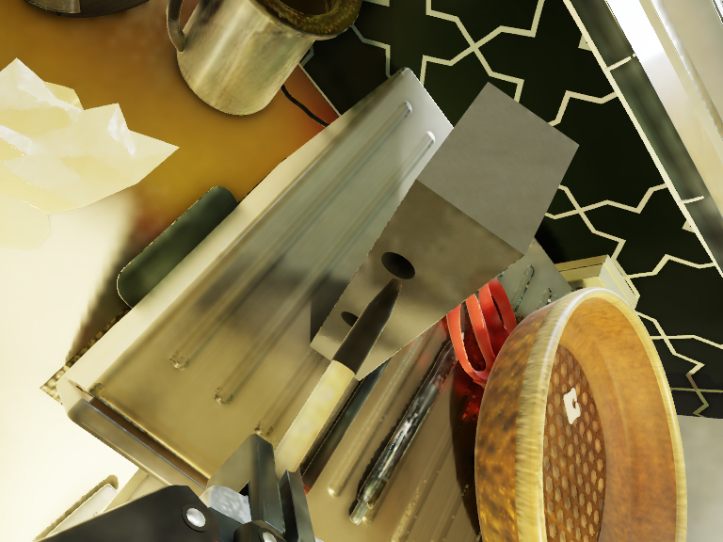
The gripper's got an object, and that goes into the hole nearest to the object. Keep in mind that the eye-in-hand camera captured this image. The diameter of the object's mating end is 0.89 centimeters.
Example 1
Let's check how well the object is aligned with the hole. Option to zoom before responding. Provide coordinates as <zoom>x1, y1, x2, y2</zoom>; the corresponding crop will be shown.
<zoom>330, 220, 470, 360</zoom>
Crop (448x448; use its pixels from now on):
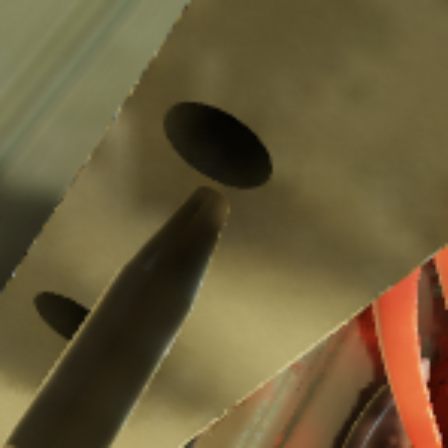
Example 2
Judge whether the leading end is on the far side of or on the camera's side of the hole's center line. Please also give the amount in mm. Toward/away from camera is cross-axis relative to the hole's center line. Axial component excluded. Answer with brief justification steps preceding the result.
Leading end at [214, 196], hole at [217, 146]
Gap along the axis ≈ 5.1 mm
Pushed straight in, it lands at [237, 161]
Its miss has a component of 2.0 px away from the camera
Scale that way ≈ 5.01 px/mm
Offset = 2.0 / 5.01 = 0.4 mm
Answer: Far side, 0.4 mm
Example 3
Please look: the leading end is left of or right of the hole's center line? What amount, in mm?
Right, 2.7 mm
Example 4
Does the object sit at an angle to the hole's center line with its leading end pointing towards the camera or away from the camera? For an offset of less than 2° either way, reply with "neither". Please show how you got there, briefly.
Leading end at [214, 196]
30 mm back along its center line: [63, 436]
If it were straight, that would be at [64, 422]
The difference has a component of 14.7 px away from the camera
At about 3.6 px/mm, that's 14.7 / 3.6 = 4.1 mm
Its rear end leans asin(4.1 / 30) = 8° that way, so its leading end points towards the camera
Answer: Towards
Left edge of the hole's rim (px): [165, 112]
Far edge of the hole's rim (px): [199, 172]
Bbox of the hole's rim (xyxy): [163, 101, 272, 188]
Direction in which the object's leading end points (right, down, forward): [0.52, -0.77, 0.37]
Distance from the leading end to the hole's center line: 2.7 mm
